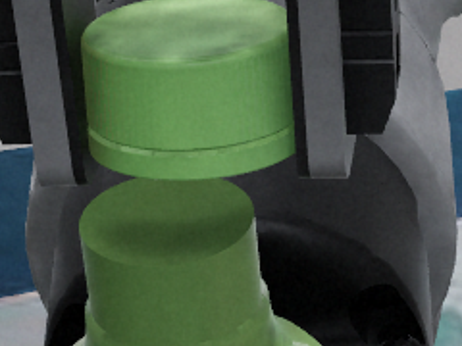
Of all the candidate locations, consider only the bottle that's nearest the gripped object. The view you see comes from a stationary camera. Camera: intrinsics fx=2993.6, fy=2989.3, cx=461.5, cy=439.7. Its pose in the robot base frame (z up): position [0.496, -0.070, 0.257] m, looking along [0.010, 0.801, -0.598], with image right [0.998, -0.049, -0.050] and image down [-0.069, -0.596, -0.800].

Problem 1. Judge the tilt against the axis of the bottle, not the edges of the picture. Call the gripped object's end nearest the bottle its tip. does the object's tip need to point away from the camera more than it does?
yes
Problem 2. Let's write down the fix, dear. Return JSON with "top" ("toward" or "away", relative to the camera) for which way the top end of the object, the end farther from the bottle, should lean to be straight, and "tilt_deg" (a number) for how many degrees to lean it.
{"top": "toward", "tilt_deg": 10}
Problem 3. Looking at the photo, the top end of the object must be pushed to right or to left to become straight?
left
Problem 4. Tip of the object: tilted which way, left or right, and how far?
2° to the left
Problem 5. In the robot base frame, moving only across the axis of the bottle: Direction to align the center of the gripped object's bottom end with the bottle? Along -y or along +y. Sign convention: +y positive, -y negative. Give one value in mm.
6.5
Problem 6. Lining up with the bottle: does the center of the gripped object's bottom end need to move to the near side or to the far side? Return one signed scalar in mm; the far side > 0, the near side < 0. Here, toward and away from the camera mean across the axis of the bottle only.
7.1
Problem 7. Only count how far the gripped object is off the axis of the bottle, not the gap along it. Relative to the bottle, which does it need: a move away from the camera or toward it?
away
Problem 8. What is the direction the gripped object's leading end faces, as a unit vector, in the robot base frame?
[-0.02, -0.18, -0.98]
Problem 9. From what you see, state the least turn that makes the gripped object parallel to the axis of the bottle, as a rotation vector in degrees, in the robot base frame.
[10, -1, 0]
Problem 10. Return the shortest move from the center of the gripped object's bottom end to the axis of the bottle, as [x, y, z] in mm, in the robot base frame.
[-6.5, 6.5, 0.0]
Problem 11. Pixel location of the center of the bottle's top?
(166, 217)
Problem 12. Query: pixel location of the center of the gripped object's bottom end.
(199, 141)
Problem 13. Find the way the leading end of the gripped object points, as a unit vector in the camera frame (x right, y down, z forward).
[0.04, 0.89, 0.44]
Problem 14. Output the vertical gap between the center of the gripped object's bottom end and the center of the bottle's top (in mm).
16.2
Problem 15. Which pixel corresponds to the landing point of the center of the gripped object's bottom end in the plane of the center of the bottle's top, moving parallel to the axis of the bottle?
(210, 239)
